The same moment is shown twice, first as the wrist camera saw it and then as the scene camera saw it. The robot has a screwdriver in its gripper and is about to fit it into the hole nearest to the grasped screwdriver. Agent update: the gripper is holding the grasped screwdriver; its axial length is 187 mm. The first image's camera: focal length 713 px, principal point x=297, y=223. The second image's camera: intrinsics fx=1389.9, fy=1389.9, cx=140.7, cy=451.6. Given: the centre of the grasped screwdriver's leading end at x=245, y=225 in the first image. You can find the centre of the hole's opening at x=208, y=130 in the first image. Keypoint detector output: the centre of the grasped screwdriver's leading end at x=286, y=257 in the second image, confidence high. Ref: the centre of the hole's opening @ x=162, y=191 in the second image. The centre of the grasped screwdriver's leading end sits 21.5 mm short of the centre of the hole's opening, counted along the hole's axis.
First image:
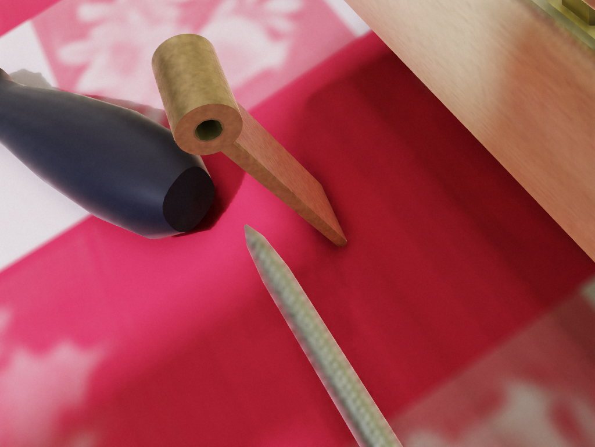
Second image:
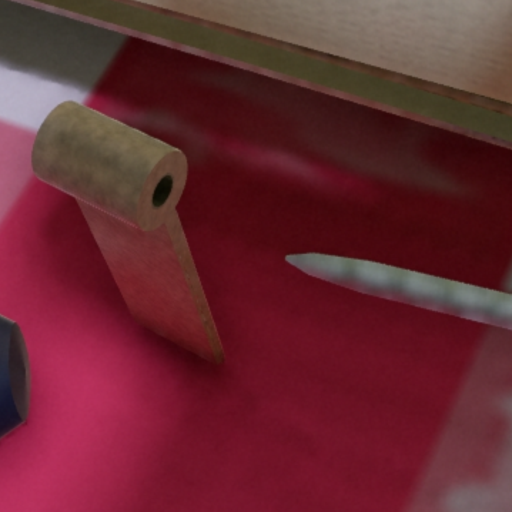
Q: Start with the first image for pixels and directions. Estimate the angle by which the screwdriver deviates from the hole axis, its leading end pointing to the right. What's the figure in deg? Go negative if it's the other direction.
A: -9

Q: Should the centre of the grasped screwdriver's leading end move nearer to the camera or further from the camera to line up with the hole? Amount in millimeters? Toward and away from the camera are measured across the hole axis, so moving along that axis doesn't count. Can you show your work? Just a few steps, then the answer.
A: The first image: leading end at x=245, y=225, hole at x=208, y=130
The second image: leading end at x=286, y=257, hole at x=162, y=191
Let g be the gap along the axis, d the offset away from the first image's camera, and s the offset to the right in the first image
s ≈ 0.5 mm
In the first image it looks 16.6 mm out along the axis: 0.72 g + 0.69 d = 16.6
In the second image it looks 0.8 mm across the axis (down is positive): 0.71 d - 0.7 s = 0.8
Solving: g = 21.5 mm, d = 1.6 mm
Answer: nearer, 1.6 mm

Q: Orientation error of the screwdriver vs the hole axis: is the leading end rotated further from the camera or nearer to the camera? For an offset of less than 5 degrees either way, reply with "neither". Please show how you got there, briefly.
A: If it were straight, the screwdriver would be seen about 54° from end-on
It's seen about 47° from end-on
Its rear end leans 54 - 47 = 7° nearer to the camera, so its leading end points further from the camera
Answer: further
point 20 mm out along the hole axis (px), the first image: x=238, y=214
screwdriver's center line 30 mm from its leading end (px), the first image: x=330, y=362
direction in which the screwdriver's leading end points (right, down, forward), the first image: [-0.43, -0.63, 0.65]
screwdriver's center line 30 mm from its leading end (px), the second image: x=492, y=307
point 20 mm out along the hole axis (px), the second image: x=276, y=246
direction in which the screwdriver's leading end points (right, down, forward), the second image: [-0.88, -0.28, 0.39]
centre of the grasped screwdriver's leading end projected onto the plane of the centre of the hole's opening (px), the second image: x=164, y=198
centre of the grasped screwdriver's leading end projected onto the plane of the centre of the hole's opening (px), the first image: x=213, y=135
